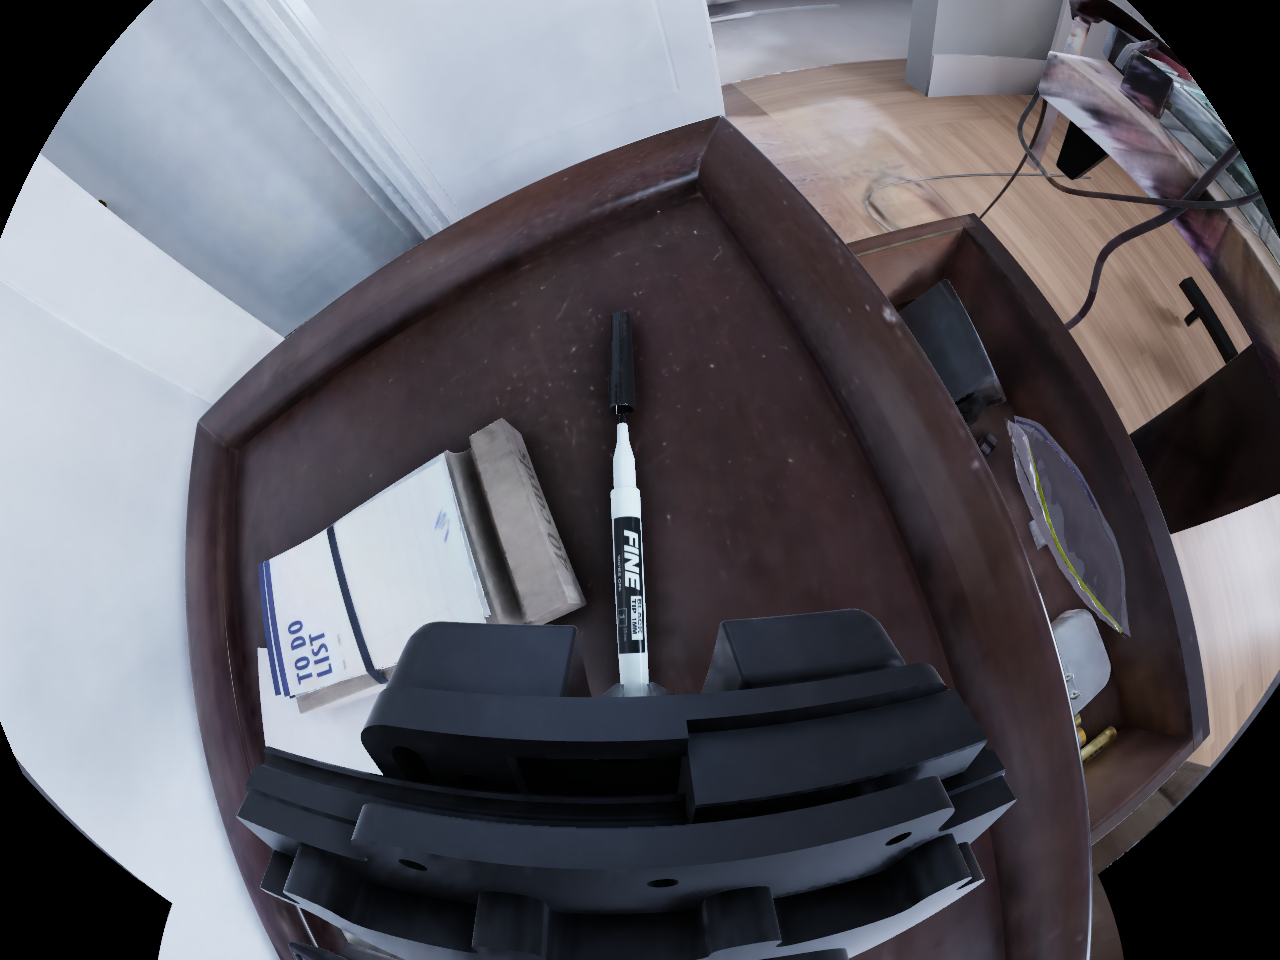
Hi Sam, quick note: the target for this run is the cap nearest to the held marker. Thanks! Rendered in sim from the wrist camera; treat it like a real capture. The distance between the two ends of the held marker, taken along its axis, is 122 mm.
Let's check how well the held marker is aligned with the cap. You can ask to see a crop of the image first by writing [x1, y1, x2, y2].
[570, 390, 670, 490]
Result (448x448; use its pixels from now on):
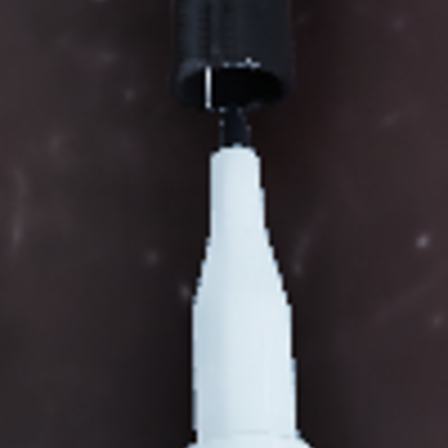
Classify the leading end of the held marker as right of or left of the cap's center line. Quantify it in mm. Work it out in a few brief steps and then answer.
Leading end at x=232, y=104, cap at x=231, y=90
Gap along the axis ≈ 0.6 mm
Pushed straight in, it lands at x=232, y=99
Its miss has a component of 0.8 px right
Scale that way ≈ 11.17 px/mm
Offset = 0.8 / 11.17 = 0.1 mm
Final answer: 0.1 mm right
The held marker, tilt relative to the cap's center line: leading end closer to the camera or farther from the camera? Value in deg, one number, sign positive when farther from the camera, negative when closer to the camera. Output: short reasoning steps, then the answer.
Leading end at x=232, y=104
30 mm back along its center line: x=246, y=417
If it were straight, that would be at x=237, y=426
The difference has a component of 7.3 px closer to the camera
At about 3.26 px/mm, that's 7.3 / 3.26 = 2.2 mm
Its rear end leans asin(2.2 / 30) = 4° that way, so its leading end points farther from the camera
Final answer: 4
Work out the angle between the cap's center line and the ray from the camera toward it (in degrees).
65
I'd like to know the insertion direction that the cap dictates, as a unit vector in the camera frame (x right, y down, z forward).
[-0.03, -0.96, 0.28]
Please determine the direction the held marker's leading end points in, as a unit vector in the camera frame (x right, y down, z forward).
[-0.05, -0.93, 0.35]
